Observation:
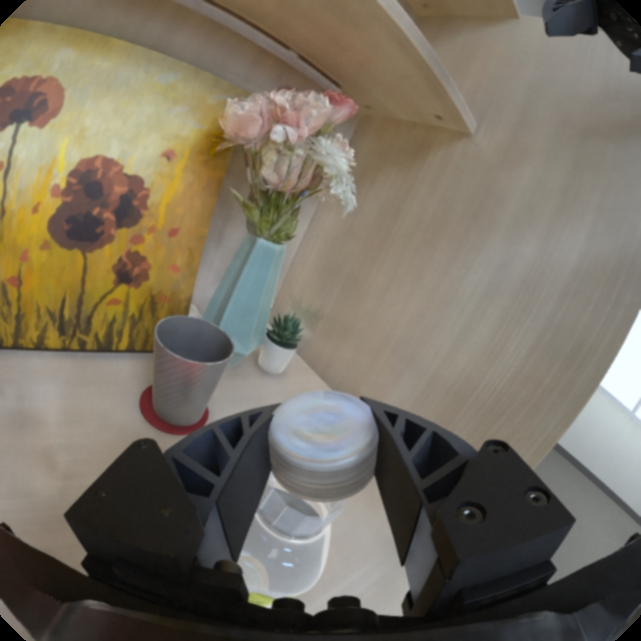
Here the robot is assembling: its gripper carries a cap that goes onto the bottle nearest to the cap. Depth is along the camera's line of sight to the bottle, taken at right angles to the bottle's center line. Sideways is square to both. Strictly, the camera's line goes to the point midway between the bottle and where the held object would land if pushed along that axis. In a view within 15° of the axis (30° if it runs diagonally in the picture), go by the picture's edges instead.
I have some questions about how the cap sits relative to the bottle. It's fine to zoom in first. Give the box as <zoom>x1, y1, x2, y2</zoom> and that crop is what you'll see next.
<zoom>220, 370, 410, 560</zoom>
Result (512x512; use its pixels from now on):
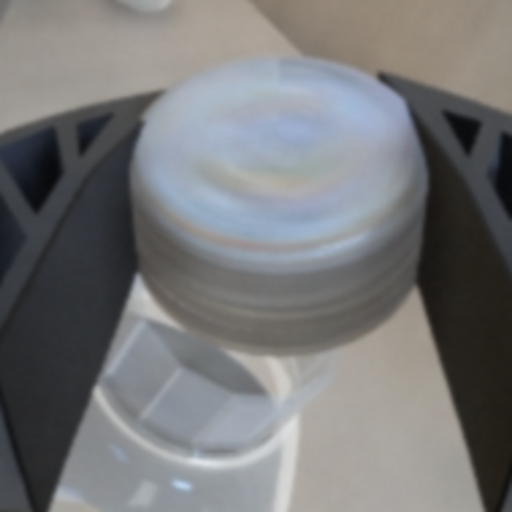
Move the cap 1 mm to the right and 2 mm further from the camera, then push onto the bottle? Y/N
No. That move goes the wrong way. Swing the cap's upper end 21 deg to the right and 13 deg further from the camera, pivoting on its leading end. Shift the cap 1 mm to the right and 2 mm nearer to the camera. Then slide it straight on.
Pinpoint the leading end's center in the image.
(279, 242)
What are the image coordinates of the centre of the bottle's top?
(241, 307)
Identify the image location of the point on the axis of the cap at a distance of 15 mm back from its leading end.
(279, 169)
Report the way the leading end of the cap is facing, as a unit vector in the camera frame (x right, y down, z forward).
[0.00, 0.92, 0.39]
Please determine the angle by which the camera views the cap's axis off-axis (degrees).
40
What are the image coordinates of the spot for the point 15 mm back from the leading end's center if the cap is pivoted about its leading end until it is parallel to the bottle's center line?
(327, 174)
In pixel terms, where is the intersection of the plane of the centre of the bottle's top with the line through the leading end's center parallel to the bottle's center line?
(239, 297)
